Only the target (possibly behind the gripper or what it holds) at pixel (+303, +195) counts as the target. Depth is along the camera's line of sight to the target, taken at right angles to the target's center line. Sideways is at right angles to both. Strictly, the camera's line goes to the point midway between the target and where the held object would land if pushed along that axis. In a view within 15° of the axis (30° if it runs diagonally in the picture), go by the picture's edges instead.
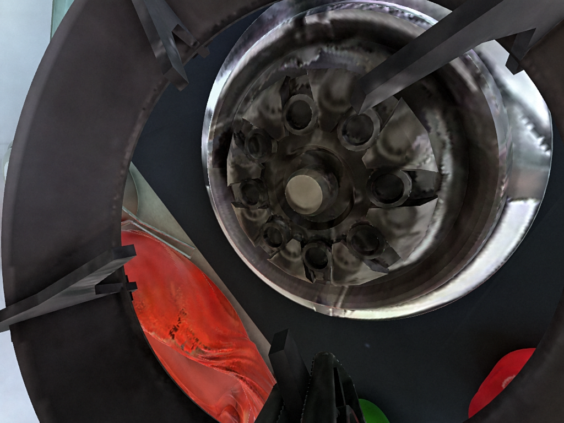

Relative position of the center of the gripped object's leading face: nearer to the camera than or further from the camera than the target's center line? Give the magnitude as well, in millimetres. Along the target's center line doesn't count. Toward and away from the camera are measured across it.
5.8 mm nearer

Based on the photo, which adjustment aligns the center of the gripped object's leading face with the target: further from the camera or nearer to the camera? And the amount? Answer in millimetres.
5.8 mm further

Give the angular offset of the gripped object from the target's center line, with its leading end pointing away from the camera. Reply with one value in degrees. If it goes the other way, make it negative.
17

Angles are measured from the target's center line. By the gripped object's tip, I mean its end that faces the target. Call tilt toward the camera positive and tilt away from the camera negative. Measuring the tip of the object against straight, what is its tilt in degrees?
-17°

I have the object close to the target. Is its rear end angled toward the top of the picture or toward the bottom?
Top
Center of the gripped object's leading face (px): (276, 206)
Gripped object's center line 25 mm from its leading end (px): (251, 198)
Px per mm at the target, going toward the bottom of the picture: 1.6
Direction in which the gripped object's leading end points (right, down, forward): [0.38, 0.10, 0.92]
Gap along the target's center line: 40.5 mm
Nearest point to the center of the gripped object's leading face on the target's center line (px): (270, 214)
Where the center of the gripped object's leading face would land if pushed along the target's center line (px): (308, 188)
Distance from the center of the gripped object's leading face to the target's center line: 6.2 mm
